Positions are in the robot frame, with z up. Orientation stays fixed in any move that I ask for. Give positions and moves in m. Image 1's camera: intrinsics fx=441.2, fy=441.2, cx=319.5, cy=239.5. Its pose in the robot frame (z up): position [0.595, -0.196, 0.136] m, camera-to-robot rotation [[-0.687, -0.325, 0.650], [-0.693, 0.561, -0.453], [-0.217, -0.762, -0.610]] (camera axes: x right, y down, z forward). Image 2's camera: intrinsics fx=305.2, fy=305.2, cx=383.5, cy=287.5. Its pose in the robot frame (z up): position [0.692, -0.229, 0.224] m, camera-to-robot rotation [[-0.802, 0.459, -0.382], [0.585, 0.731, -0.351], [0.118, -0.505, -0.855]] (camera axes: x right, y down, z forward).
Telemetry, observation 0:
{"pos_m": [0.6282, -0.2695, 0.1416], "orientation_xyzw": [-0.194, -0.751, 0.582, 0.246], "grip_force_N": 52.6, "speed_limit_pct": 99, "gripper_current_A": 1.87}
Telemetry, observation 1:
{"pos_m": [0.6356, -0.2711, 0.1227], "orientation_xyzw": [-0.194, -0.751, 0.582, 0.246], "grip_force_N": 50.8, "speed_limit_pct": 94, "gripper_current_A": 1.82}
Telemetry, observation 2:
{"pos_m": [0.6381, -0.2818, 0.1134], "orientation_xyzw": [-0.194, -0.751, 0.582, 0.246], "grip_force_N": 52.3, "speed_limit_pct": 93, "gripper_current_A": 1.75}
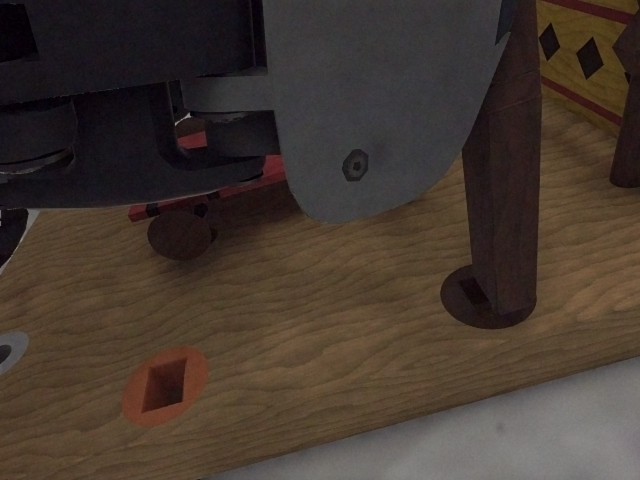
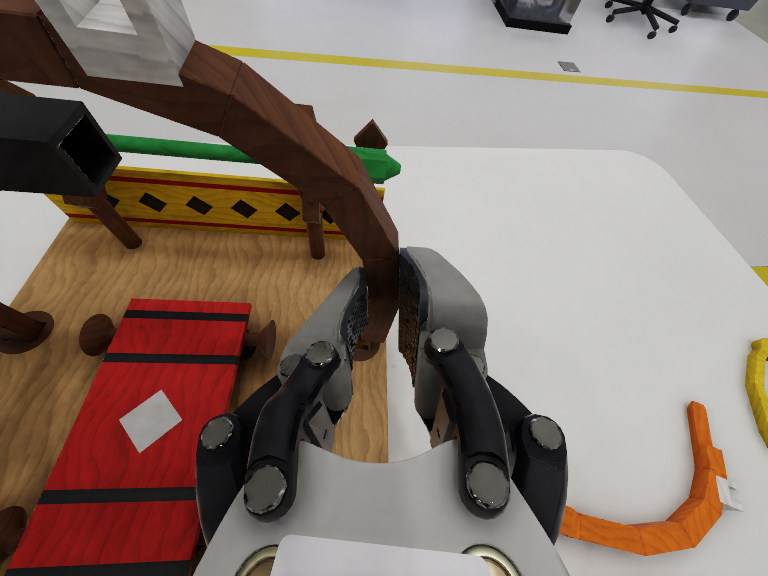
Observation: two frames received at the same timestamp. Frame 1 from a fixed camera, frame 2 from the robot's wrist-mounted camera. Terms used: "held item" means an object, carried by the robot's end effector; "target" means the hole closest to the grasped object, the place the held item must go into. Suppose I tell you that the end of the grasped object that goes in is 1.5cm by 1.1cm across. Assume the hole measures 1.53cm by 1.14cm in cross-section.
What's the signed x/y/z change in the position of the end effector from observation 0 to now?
[0.0099, -0.0123, -0.0282]

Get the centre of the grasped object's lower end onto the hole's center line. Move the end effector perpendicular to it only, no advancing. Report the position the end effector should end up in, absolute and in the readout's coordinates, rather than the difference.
[0.6452, -0.2855, 0.1134]

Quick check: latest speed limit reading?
93%

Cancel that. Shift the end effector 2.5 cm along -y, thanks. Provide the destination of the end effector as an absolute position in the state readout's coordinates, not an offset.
[0.6381, -0.3068, 0.1134]
